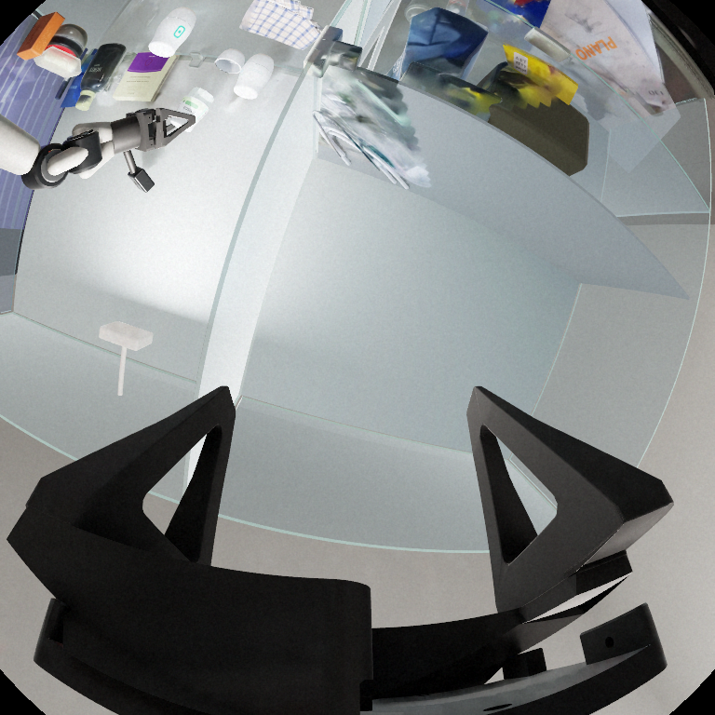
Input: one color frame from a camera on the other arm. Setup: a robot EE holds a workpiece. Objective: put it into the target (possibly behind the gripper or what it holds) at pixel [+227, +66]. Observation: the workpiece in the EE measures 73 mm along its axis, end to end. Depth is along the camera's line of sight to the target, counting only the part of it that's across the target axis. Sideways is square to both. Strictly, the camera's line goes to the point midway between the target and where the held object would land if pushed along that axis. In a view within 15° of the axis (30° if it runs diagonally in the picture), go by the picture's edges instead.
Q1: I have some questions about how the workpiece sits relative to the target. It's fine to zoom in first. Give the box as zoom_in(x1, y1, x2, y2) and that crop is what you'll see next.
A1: zoom_in(160, 20, 280, 140)
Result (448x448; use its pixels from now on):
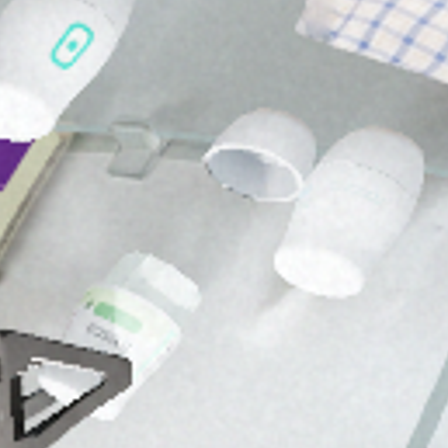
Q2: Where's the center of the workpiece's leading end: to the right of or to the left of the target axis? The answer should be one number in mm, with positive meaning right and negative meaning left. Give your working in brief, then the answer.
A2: Leading end at [162, 277], target at [253, 174]
Gap along the axis ≈ 68.5 mm
Pushed straight in, it lands at [223, 168]
Its miss has a component of 28.8 px left
Scale that way ≈ 1.92 px/mm
Offset = 28.8 / 1.92 = 15.0 mm
So: -15.0
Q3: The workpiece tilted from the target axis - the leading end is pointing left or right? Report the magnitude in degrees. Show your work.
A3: Leading end at [162, 277]
50 mm back along its center line: [101, 360]
If it were straight, that would be at [119, 364]
The difference has a component of 18.1 px left
At about 1.99 px/mm, that's 18.1 / 1.99 = 9.1 mm
Its rear end leans asin(9.1 / 50) = 10° that way, so its leading end points right
So: Right, 10°
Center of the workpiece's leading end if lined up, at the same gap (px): [192, 283]
